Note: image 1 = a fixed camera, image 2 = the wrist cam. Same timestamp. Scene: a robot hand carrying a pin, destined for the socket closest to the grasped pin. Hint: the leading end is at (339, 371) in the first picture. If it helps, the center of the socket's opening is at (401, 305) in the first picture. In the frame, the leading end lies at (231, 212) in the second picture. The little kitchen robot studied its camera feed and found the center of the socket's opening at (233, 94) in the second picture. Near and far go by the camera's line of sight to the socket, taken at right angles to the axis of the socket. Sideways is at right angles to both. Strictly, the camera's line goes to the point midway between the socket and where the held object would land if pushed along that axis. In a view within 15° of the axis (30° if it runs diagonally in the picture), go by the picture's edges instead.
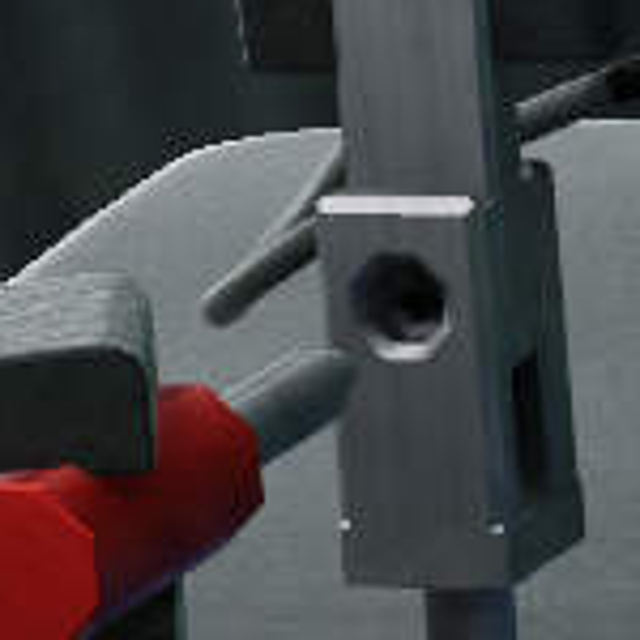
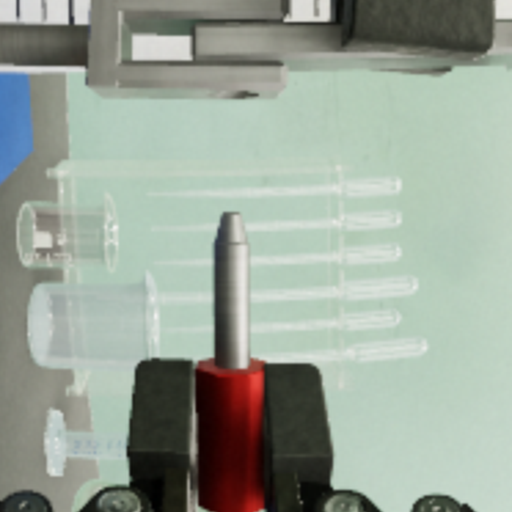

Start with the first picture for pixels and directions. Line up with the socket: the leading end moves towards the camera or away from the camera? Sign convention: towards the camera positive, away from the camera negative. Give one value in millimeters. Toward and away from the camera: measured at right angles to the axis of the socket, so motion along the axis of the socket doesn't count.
-2.7
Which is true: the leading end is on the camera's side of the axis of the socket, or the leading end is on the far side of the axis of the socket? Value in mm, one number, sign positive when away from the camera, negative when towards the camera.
-2.7
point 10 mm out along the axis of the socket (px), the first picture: (334, 343)
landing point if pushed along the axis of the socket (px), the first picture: (446, 309)
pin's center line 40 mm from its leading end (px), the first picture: (48, 551)
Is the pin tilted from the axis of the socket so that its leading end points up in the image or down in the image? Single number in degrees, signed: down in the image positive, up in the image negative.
-1
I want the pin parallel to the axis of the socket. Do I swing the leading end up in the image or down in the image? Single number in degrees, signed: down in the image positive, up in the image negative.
1
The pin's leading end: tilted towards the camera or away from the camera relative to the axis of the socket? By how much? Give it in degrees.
away, 1°
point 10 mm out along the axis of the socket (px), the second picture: (233, 168)
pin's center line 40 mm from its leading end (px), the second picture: (233, 480)
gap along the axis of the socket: 15.9 mm
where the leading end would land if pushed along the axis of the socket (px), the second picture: (231, 97)
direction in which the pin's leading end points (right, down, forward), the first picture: [0.44, -0.31, 0.84]
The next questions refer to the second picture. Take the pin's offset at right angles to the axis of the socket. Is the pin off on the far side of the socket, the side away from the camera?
Yes
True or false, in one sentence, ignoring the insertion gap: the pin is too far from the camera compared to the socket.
True, it is too far from the camera.
